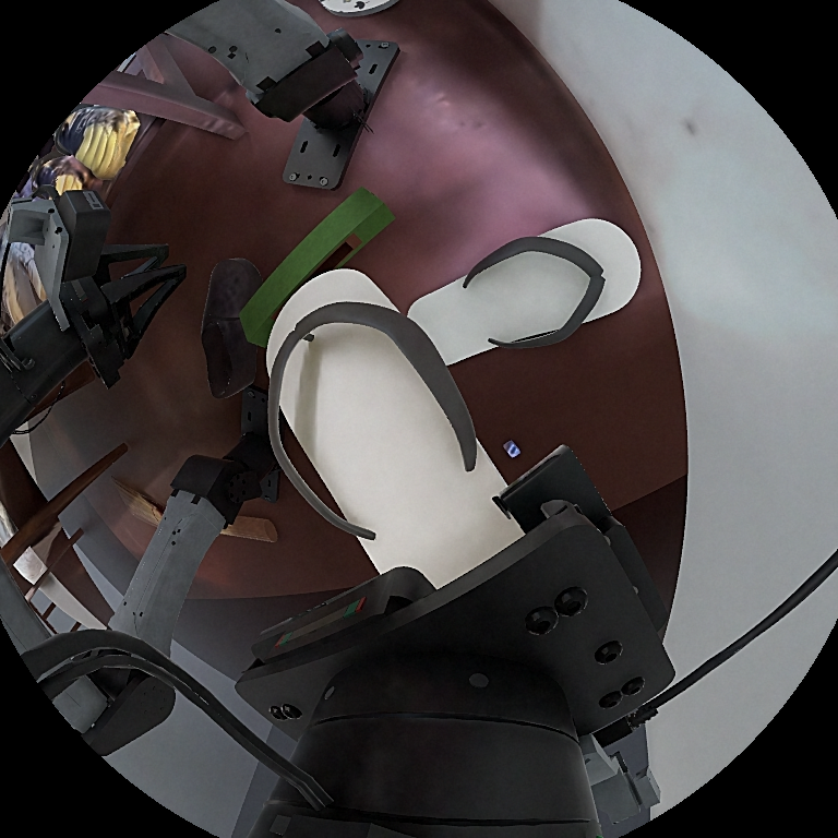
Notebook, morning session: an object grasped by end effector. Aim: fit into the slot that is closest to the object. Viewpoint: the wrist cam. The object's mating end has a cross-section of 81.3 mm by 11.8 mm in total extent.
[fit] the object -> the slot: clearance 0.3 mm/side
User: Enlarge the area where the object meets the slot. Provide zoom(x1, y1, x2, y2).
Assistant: zoom(120, 200, 590, 670)
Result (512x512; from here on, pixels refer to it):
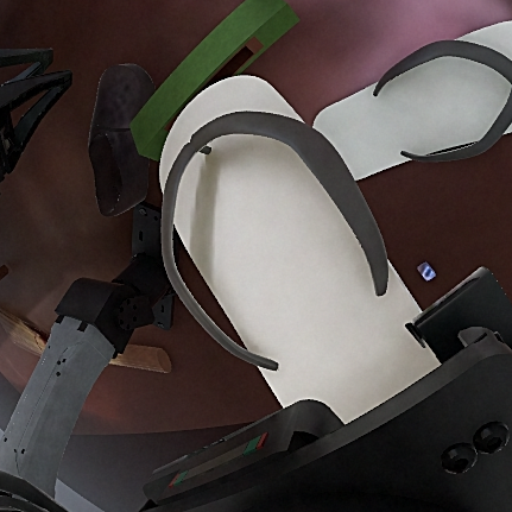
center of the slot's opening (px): (211, 86)
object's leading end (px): (196, 104)
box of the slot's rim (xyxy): [171, 45, 254, 126]
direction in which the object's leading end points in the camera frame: [-0.53, -0.75, 0.40]
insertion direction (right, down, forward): [-0.53, -0.78, 0.32]
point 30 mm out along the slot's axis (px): (225, 108)
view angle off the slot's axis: 40°
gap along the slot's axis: 13.7 mm
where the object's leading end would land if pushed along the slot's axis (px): (190, 94)
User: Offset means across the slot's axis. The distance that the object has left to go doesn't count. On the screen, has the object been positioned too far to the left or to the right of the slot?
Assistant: It has been positioned too far to the left.
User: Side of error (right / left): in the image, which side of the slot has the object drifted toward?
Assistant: Left
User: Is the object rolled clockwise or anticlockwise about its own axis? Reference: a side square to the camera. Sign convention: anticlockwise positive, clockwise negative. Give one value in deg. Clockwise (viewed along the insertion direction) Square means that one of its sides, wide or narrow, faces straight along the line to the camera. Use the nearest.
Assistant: 19
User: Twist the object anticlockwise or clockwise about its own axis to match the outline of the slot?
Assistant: anticlockwise
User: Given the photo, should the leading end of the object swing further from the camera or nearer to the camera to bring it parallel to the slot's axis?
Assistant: nearer
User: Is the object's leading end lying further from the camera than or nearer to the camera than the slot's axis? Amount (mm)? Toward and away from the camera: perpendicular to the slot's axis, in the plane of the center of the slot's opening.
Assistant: nearer, 4.8 mm
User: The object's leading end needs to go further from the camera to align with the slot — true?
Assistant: yes
